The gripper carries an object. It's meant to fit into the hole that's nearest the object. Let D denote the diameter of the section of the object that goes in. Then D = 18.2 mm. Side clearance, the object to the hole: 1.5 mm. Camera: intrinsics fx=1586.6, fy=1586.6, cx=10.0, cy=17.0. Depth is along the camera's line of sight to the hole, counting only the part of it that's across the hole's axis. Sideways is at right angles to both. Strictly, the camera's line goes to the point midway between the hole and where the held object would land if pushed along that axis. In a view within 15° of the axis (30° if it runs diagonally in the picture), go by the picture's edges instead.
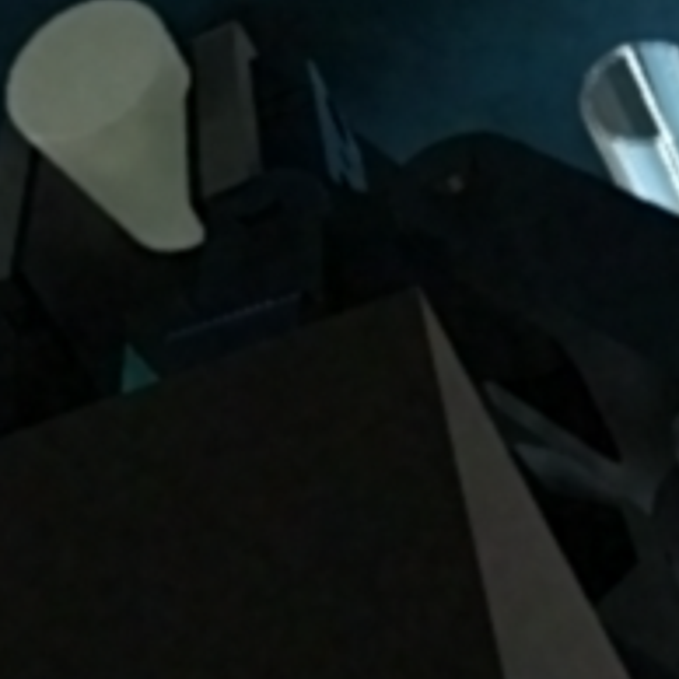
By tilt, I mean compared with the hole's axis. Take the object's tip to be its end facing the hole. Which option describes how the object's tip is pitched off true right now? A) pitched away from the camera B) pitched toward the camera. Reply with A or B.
B
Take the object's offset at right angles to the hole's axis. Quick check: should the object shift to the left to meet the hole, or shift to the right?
It should shift to the right.
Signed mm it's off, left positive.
0.8 mm
